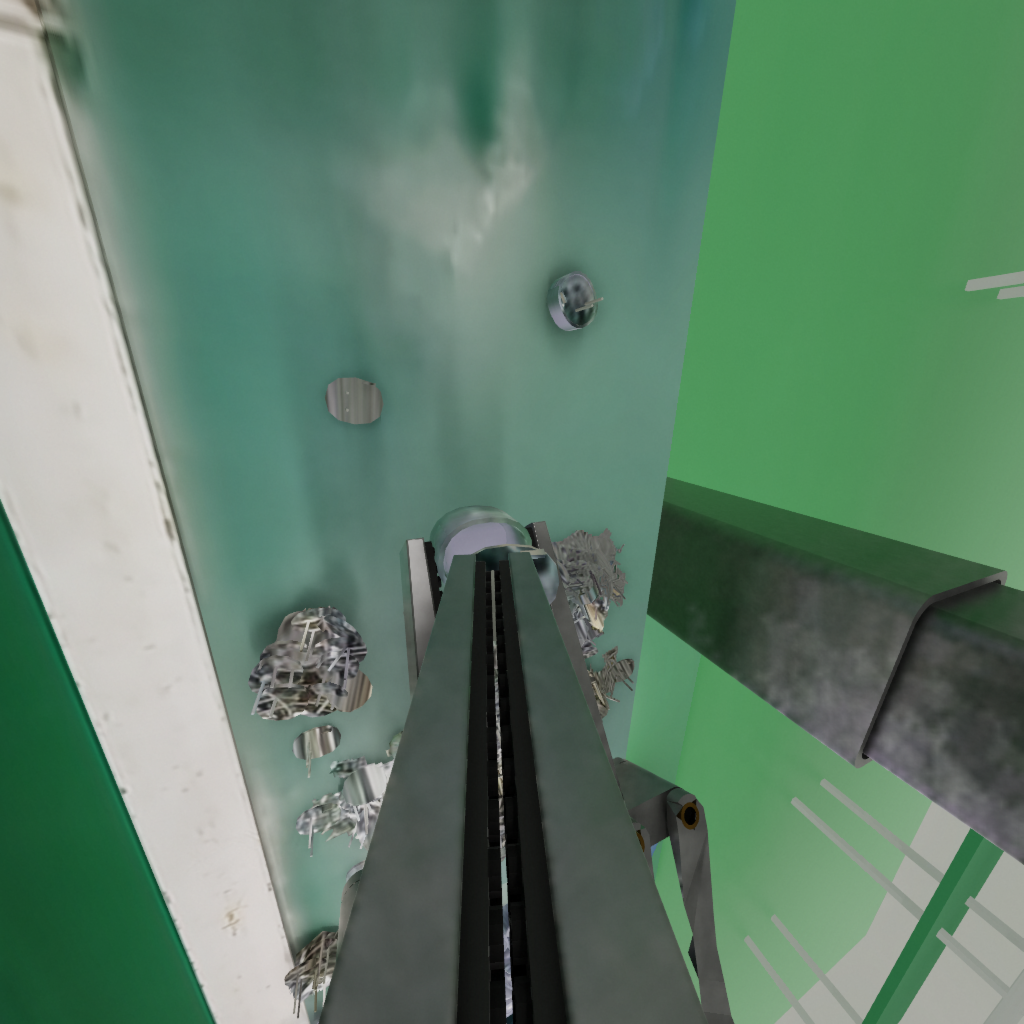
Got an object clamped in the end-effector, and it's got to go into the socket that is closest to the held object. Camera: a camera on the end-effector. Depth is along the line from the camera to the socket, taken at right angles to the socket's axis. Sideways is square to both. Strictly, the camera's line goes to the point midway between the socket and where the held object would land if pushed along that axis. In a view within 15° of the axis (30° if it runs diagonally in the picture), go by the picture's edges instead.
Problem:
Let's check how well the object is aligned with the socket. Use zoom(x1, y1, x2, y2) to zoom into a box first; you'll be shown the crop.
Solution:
zoom(420, 450, 590, 620)
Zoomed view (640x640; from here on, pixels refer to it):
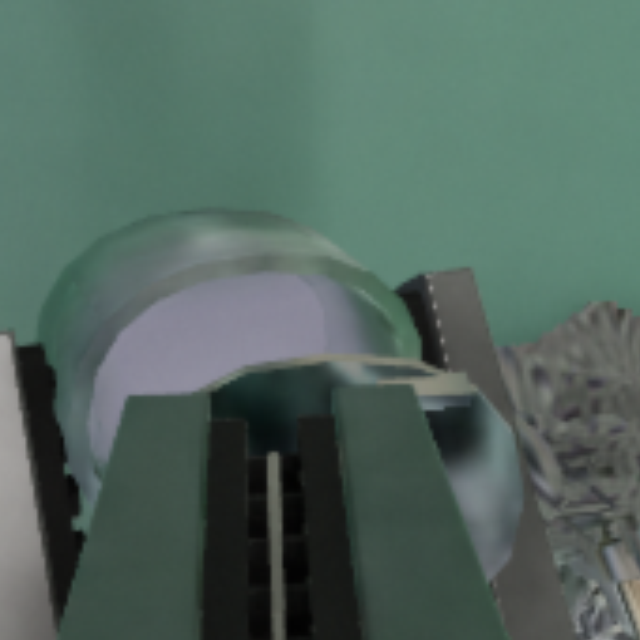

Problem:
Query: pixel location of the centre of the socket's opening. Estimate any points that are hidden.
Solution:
[252, 407]

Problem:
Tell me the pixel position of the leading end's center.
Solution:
[332, 496]

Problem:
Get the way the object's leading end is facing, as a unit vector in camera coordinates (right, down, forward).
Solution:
[-0.07, -0.35, 0.94]

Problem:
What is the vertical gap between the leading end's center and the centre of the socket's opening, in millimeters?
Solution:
14.6

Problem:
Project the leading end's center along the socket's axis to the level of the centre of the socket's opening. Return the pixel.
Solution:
[252, 405]

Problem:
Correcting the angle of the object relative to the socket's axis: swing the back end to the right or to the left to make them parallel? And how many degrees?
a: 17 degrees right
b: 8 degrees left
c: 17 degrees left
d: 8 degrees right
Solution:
a
